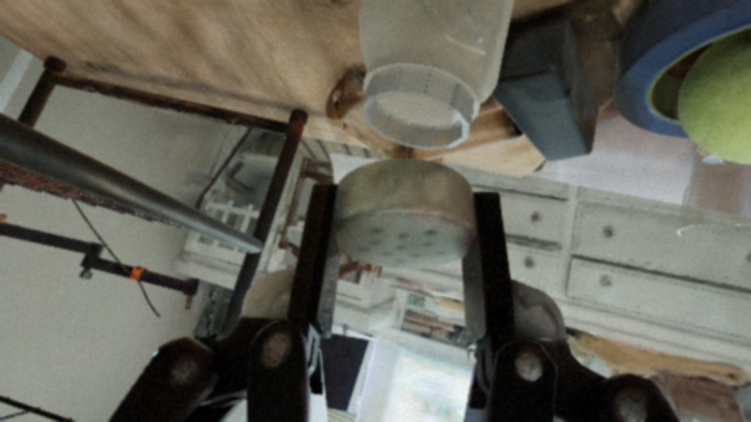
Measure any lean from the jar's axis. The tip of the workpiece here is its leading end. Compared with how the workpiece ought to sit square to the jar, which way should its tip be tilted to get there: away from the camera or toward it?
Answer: Toward it
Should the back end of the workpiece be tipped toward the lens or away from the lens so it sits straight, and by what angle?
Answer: Away from the lens, 16.9°
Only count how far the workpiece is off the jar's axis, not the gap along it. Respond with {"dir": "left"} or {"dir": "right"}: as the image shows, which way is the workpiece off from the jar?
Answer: {"dir": "right"}
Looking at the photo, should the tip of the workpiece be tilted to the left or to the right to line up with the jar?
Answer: To the right.
